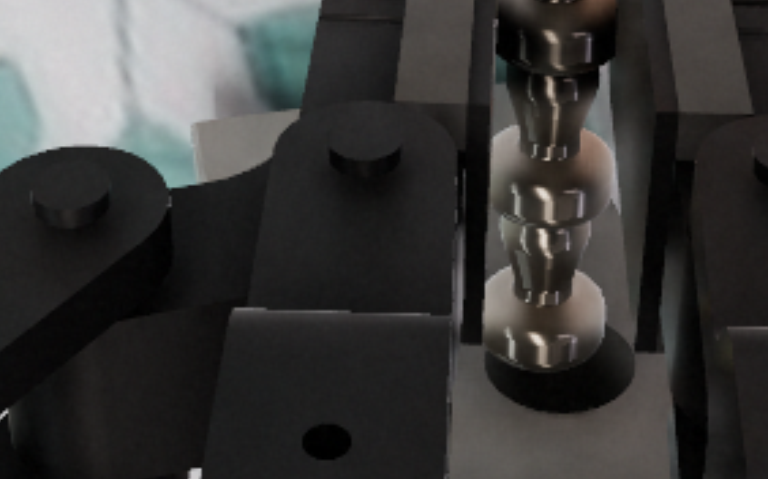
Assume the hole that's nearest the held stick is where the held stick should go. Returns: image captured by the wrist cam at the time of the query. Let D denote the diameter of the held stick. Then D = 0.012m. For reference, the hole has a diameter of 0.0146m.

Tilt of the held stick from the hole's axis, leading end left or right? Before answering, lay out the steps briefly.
Leading end at x=540, y=340
30 mm back along its center line: x=553, y=63
If it were straight, that would be at x=543, y=72
The difference has a component of 9.2 px right
At about 11.42 px/mm, that's 9.2 / 11.42 = 0.8 mm
Its rear end leans asin(0.8 / 30) = 2° that way, so its leading end points left
=> left
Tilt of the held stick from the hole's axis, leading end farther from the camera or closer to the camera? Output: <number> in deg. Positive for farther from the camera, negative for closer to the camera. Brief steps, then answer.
If it were straight, the held stick would be seen about 50° from end-on
It's seen about 53° from end-on
Its rear end leans 53 - 50 = 3° farther from the camera, so its leading end points closer to the camera
=> -3
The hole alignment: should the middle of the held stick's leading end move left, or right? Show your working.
Leading end at x=540, y=340, hole at x=559, y=361
Gap along the axis ≈ 3.9 mm
Pushed straight in, it lands at x=539, y=371
Its miss has a component of 19.8 px left
Scale that way ≈ 10.41 px/mm
Offset = 19.8 / 10.41 = 1.9 mm
=> right
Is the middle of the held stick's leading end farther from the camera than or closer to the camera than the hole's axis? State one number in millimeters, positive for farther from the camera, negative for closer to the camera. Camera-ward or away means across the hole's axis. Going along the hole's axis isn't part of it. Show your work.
Leading end at x=540, y=340, hole at x=559, y=361
Gap along the axis ≈ 3.9 mm
Pushed straight in, it lands at x=539, y=371
Its miss has a component of 10.9 px closer to the camera
Scale that way ≈ 6.94 px/mm
Offset = 10.9 / 6.94 = 1.6 mm
=> -1.6
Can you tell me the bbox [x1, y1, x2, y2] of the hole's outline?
[484, 312, 635, 413]
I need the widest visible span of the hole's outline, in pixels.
151
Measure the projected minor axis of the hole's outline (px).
100
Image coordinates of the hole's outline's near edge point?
x=559, y=413
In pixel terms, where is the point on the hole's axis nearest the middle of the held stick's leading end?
x=560, y=330
